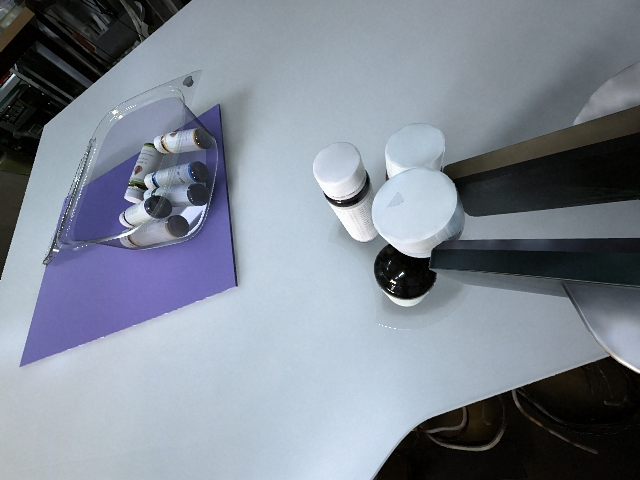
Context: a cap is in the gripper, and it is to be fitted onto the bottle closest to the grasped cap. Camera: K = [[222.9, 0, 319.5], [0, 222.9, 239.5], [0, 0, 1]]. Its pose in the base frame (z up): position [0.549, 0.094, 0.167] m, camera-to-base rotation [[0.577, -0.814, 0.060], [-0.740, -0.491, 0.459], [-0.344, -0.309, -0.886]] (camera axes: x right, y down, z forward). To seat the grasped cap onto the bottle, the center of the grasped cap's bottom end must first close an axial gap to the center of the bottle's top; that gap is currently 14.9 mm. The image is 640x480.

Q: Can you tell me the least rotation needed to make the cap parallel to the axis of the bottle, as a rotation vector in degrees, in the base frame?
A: [14, 8, 0]
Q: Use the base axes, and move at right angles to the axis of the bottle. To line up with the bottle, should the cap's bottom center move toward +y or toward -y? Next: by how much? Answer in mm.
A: -y, 0.1 mm
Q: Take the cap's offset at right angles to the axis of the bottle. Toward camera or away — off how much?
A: 9.6 mm away from the camera.
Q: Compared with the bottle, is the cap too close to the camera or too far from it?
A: Too far
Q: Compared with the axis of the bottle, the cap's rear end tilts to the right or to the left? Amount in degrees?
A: left, 16°
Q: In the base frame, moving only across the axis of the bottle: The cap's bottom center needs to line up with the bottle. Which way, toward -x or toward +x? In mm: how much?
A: -x, 10.7 mm
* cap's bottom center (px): (422, 222)
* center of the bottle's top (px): (403, 263)
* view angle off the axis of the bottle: 12°
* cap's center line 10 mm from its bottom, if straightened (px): (425, 208)
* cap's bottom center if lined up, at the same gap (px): (402, 252)
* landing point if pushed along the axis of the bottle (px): (419, 238)
